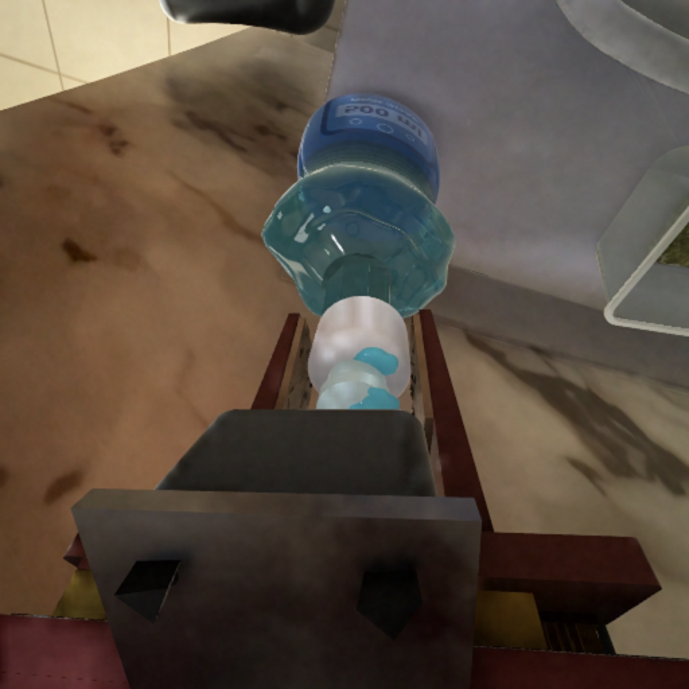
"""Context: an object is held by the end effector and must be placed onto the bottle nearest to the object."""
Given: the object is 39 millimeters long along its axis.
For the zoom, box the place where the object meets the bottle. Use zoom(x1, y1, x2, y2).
zoom(280, 230, 510, 460)
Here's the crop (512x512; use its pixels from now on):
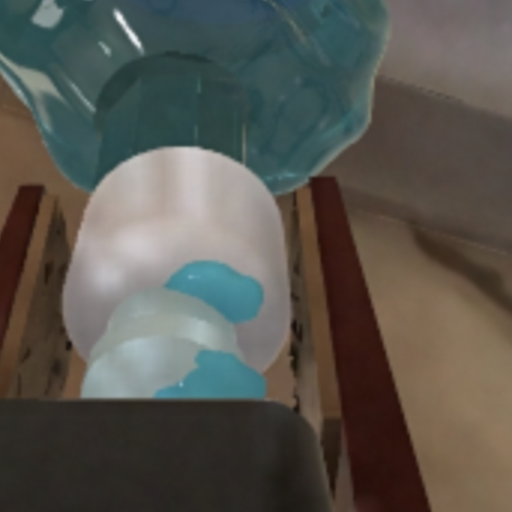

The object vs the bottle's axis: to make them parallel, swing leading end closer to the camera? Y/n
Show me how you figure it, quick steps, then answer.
If it were straight, the object would be seen about 44° from end-on
It's seen about 30° from end-on
Its back end leans 44 - 30 = 14° closer to the camera, so its leading end points farther from the camera
Answer: Yes

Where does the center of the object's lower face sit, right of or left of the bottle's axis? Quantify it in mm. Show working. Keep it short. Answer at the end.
Leading end at (181, 239), bottle at (170, 207)
Gap along the axis ≈ 7.5 mm
Pushed straight on, it lands at (183, 207)
Its miss has a component of 13.3 px right
Scale that way ≈ 6.23 px/mm
Offset = 13.3 / 6.23 = 2.1 mm
Answer: Right, 2.1 mm

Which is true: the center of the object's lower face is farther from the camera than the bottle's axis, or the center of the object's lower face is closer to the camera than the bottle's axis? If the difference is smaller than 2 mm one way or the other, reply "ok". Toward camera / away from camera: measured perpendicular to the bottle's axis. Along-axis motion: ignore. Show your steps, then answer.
Leading end at (181, 239), bottle at (170, 207)
Gap along the axis ≈ 7.5 mm
Pushed straight on, it lands at (183, 207)
Its miss has a component of 0.7 px closer to the camera
Scale that way ≈ 4.66 px/mm
Offset = 0.7 / 4.66 = 0.2 mm
Answer: ok

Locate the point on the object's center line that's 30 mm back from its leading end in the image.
(171, 360)

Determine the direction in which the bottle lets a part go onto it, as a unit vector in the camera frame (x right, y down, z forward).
[0.08, -0.70, 0.71]

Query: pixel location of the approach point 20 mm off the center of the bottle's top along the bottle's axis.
(162, 299)

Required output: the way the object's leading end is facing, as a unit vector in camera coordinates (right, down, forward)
[0.08, -0.51, 0.86]

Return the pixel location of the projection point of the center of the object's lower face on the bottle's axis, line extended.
(167, 239)
